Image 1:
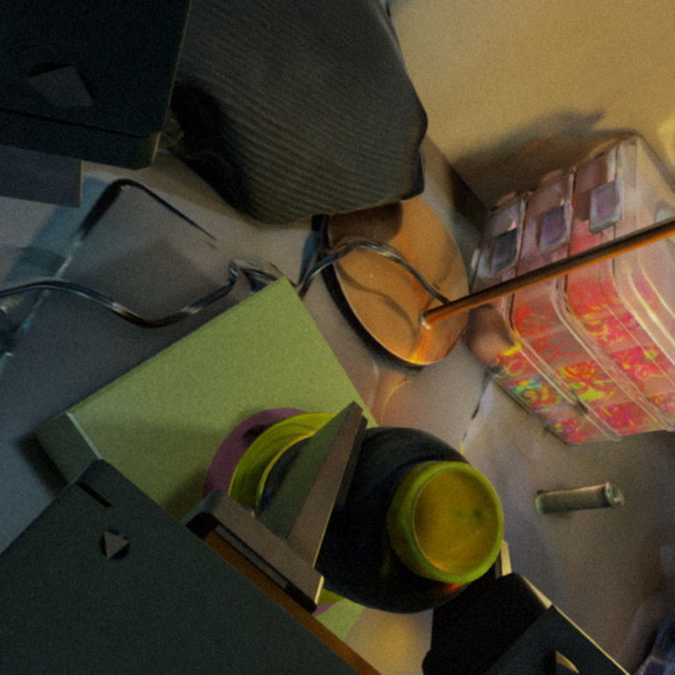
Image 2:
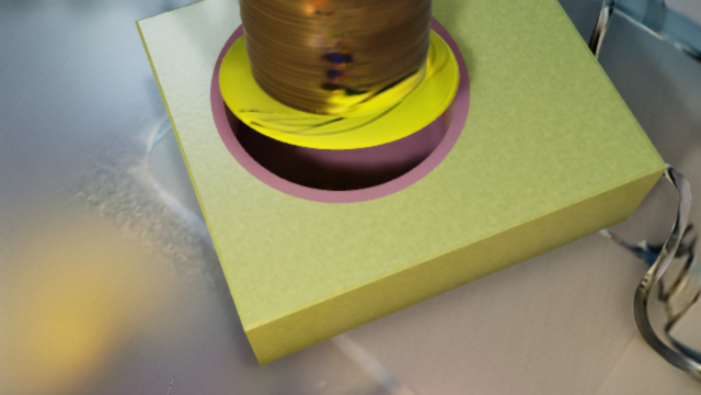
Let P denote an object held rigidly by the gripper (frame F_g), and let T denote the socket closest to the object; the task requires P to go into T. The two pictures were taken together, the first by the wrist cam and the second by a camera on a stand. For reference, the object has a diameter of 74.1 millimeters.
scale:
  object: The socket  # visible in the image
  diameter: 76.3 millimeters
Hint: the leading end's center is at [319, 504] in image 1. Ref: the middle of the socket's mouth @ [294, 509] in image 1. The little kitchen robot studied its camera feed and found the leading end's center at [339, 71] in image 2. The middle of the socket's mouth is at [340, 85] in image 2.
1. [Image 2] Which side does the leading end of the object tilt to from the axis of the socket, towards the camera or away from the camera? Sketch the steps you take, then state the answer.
If it were straight, the object would be seen about 35° from end-on
It's seen about 54° from end-on
Its rear end leans 54 - 35 = 19° away from the camera, so its leading end points towards the camera
Answer: Towards

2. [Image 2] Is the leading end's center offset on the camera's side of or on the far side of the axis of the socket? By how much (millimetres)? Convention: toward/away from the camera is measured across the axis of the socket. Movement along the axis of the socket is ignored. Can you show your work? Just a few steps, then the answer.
Image 2: leading end at [339, 71], socket at [340, 85]
Image 1: leading end at [319, 504], socket at [294, 509]
Let g be the gap along the axis, d the offset away from image 2's camera, and s the offset to the right in image 2
s ≈ -0.2 mm
In image 2 it looks 4.4 mm out along the axis: 0.56 g + 0.83 d = 4.4
In image 1 it looks 10.1 mm out along the axis: 0.6 g - 0.78 d - 0.2 s = 10.1
Solving: g = 12.6 mm, d = -3.2 mm
Answer: Camera's side, 3.2 mm

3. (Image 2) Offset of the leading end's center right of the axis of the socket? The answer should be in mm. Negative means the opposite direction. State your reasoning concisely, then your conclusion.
Leading end at [339, 71], socket at [340, 85]
Gap along the axis ≈ 12.6 mm
Pushed straight in, it lands at [339, 94]
Its miss has a component of 0.6 px left
Scale that way ≈ 3.07 px/mm
Offset = 0.6 / 3.07 = 0.2 mm
Answer: -0.2

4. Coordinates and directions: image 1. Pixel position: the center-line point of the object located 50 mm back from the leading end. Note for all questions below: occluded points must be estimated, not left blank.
[373, 510]

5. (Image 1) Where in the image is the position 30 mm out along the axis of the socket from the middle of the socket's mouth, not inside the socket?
[341, 503]

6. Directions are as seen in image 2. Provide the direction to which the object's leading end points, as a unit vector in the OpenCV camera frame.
[0.01, 0.71, 0.71]

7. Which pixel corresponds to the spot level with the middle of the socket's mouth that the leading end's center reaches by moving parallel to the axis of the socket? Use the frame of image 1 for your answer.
[300, 507]

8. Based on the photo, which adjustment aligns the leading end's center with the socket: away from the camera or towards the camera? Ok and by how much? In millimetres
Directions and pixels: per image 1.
Towards, 3.1 mm
